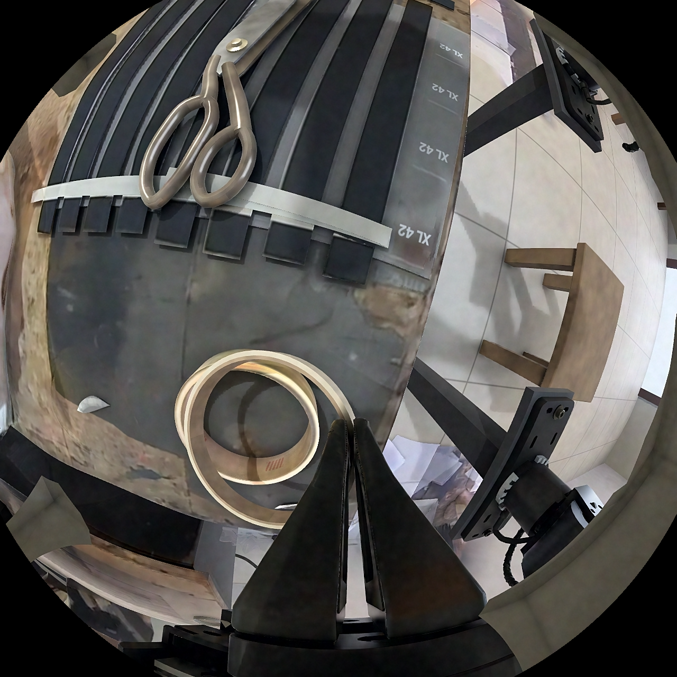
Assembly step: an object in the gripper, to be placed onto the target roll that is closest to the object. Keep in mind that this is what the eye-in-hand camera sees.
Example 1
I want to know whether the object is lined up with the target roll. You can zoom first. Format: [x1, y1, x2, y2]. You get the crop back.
[80, 240, 430, 590]
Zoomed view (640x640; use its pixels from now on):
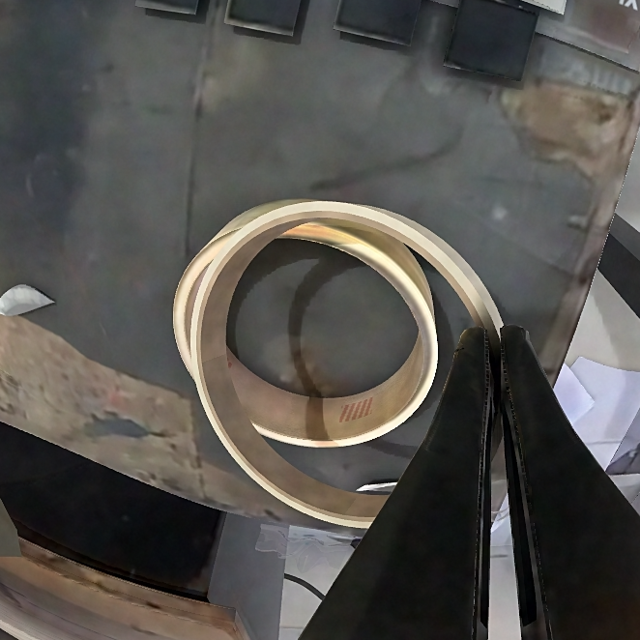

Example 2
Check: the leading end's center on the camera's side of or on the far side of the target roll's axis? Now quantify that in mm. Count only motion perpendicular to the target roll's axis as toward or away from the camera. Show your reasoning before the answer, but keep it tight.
Leading end at (346, 367), target roll at (299, 353)
Gap along the axis ≈ 25.3 mm
Pushed straight on, it lands at (354, 318)
Its miss has a component of 48.6 px towards the camera
Scale that way ≈ 2.54 px/mm
Offset = 48.6 / 2.54 = 19.1 mm
Final answer: 19.1 mm to the camera's side

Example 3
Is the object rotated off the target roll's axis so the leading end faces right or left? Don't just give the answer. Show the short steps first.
Leading end at (346, 367)
10 mm back along its center line: (330, 378)
If it were straight, that would be at (342, 391)
The difference has a component of 14.6 px left
At about 4.08 px/mm, that's 14.6 / 4.08 = 3.6 mm
Its tail end leans asin(3.6 / 10) = 21° that way, so its leading end points right
Final answer: right

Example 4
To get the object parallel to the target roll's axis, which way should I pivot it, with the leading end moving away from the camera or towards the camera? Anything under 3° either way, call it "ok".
towards

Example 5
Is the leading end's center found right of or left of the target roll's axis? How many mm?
14.3 mm right

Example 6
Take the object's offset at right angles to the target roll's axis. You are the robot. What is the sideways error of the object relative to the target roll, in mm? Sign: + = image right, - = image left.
+14.3 mm
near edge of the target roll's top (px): (329, 229)
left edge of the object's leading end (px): (218, 305)
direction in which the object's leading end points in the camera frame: [0.14, 0.08, 0.99]
